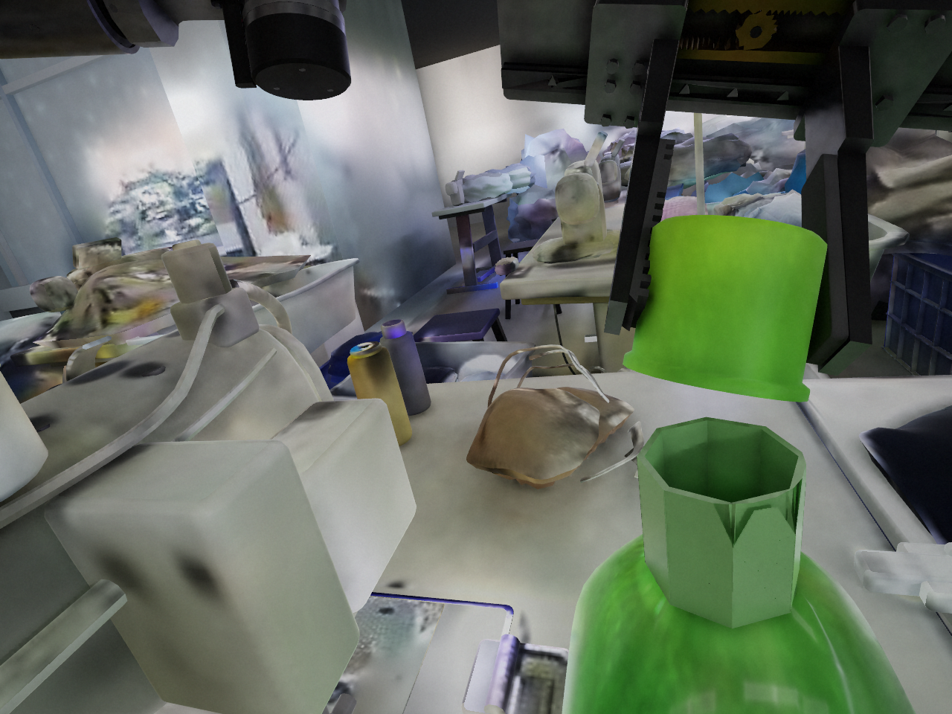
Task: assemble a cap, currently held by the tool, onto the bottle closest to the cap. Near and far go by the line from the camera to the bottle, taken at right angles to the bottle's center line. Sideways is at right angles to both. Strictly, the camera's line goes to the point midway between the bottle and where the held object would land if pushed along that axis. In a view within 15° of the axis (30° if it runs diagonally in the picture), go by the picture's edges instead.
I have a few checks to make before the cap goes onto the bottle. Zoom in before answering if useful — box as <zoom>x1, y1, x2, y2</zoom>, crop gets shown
<zoom>510, 110, 950, 550</zoom>
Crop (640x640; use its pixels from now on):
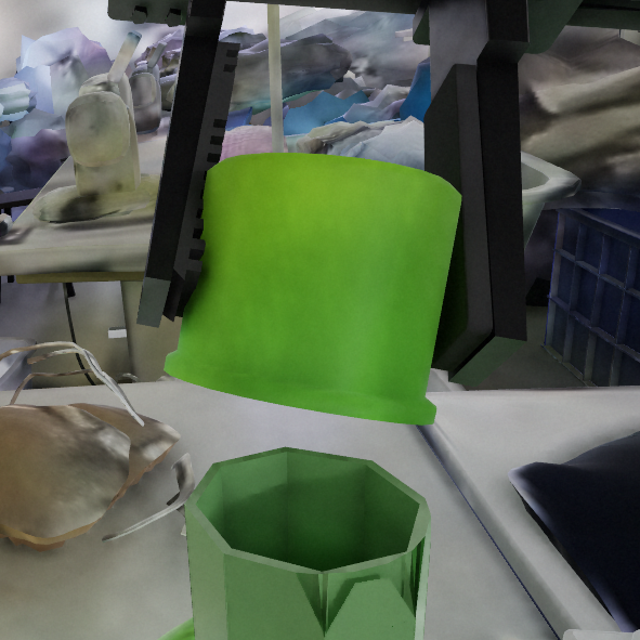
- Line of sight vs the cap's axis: 85°
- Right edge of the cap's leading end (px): [431, 428]
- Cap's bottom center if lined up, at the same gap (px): [301, 445]
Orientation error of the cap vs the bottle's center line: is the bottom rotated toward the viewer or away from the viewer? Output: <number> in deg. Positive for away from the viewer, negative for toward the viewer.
-21
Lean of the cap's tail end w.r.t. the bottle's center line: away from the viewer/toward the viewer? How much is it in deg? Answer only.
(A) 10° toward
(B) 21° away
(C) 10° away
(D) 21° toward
B
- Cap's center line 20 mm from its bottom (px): [320, 265]
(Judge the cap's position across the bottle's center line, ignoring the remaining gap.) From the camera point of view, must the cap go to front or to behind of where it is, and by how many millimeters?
To front, 15 mm
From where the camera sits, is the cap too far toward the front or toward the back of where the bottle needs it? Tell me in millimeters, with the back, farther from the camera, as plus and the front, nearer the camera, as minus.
+15 mm
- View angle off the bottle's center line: 56°
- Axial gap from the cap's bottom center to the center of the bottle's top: 9 mm
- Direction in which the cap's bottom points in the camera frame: [-0.18, 0.97, 0.13]
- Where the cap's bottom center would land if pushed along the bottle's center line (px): [288, 449]
